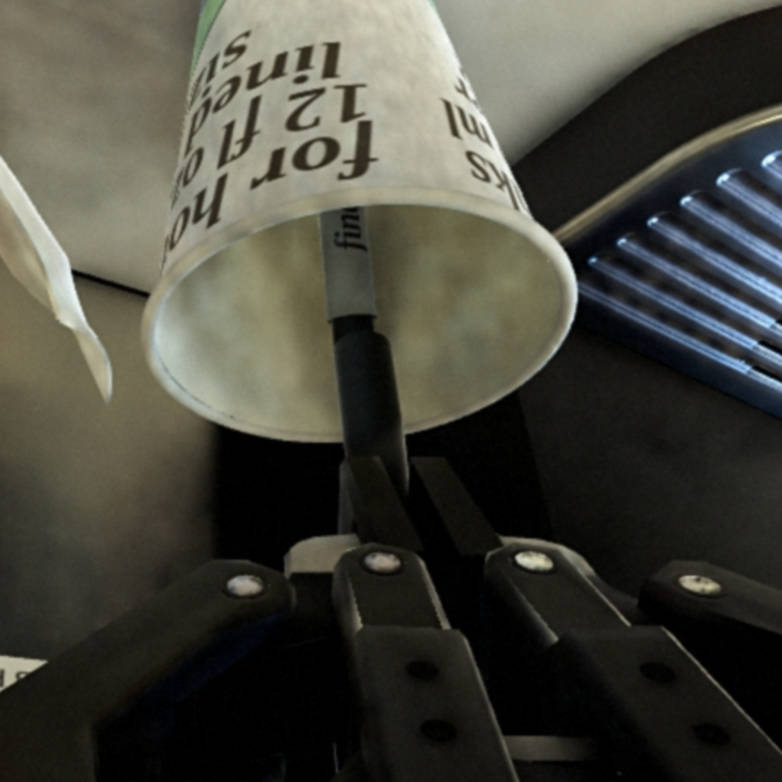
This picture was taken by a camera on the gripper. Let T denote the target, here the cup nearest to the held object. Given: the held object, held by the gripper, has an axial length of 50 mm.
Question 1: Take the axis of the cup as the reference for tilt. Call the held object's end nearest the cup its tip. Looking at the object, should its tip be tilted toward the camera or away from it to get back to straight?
toward
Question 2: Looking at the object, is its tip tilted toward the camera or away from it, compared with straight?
away
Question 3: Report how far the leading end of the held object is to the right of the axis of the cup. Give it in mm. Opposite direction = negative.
1.5
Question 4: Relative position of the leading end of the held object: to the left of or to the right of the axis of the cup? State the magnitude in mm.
right, 1.5 mm
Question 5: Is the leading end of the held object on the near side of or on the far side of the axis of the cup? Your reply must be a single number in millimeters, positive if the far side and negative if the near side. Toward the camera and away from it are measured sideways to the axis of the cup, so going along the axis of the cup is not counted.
0.6
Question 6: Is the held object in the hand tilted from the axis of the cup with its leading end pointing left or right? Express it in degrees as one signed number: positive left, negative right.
0
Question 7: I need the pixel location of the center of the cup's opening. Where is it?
(353, 343)
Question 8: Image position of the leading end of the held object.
(361, 349)
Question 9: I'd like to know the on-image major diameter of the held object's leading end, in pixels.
58 px
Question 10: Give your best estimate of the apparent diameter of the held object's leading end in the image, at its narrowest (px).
38 px
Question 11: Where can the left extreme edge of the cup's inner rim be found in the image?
(159, 370)
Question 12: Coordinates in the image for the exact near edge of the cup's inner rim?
(333, 210)
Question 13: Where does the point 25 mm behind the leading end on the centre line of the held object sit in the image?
(375, 446)
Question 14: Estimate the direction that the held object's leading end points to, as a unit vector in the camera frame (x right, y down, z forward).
[0.02, -0.75, 0.66]
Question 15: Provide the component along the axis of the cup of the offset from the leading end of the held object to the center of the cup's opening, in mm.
1.5 mm
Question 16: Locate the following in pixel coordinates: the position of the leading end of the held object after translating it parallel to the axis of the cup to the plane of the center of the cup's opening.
(361, 344)
